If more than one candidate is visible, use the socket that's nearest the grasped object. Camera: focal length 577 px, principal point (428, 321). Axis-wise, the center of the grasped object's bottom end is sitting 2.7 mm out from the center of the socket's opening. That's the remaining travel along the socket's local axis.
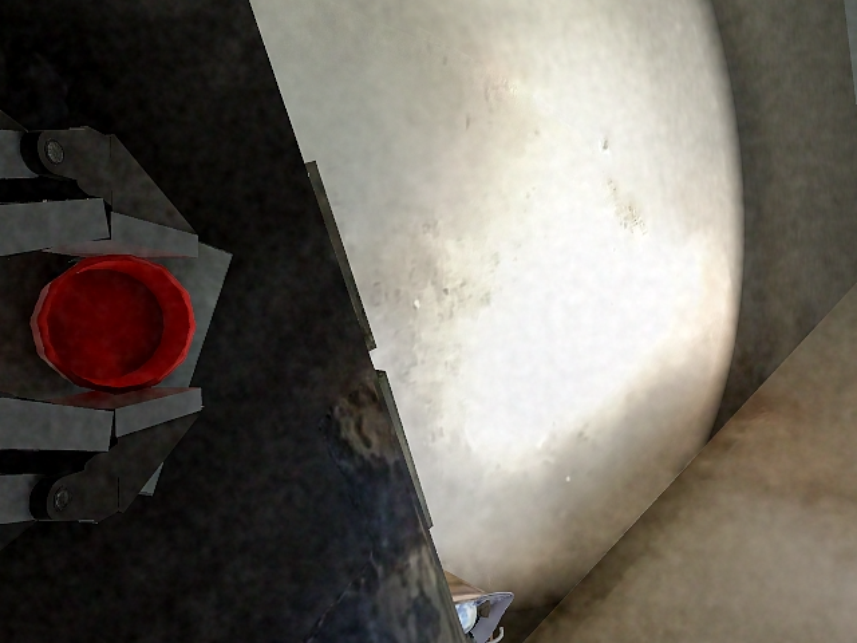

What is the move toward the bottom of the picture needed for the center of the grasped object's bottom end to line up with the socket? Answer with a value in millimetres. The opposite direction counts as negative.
-2.7
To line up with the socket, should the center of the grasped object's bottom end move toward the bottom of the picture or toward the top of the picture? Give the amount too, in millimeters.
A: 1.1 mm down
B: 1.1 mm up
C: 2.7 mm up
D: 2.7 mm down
C
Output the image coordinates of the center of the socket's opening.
(109, 315)
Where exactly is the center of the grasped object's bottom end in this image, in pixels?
(104, 324)
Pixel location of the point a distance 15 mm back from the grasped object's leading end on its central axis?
(114, 324)
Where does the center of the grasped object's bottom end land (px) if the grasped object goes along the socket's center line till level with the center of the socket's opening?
(102, 324)
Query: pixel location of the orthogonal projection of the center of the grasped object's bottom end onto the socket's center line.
(111, 315)
